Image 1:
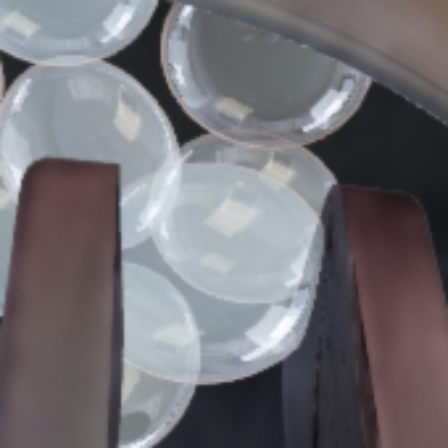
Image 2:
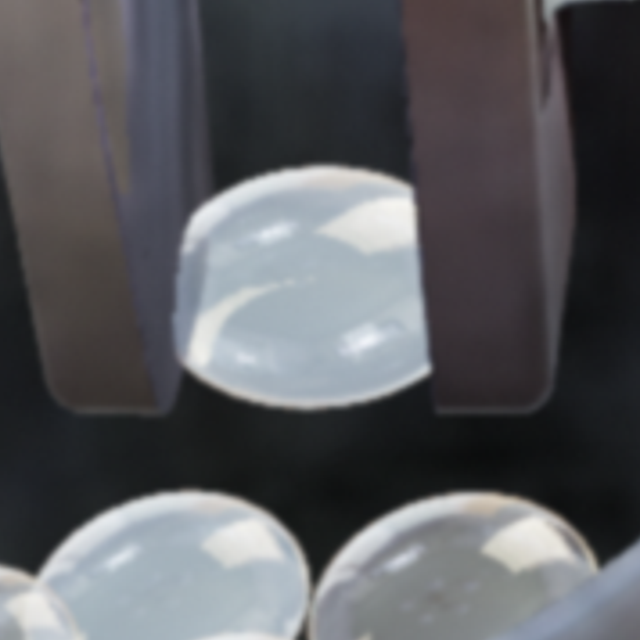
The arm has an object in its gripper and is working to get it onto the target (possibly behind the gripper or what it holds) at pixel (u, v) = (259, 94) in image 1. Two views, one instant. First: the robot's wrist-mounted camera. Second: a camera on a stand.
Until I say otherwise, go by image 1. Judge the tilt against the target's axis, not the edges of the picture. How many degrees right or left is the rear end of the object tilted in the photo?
10.0° right.

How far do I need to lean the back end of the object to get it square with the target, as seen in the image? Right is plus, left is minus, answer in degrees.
-10.0°

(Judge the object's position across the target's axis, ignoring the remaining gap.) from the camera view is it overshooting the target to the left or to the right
to the left

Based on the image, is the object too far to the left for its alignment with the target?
Yes

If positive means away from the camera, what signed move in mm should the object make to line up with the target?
-1 mm

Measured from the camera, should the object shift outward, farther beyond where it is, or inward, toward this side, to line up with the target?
Inward
